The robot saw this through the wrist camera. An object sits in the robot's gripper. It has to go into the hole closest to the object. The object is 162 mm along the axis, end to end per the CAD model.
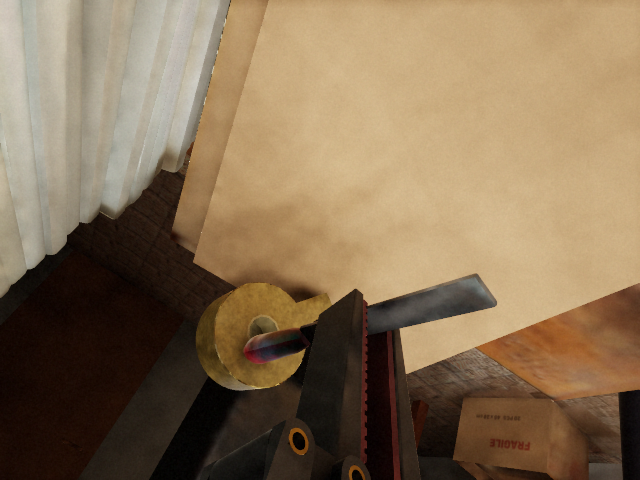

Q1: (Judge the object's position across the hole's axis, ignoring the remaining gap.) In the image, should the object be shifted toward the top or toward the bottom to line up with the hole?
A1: Toward the top
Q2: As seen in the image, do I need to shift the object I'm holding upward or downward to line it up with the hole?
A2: upward
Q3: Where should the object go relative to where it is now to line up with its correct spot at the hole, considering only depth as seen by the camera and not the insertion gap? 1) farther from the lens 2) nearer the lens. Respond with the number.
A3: 1
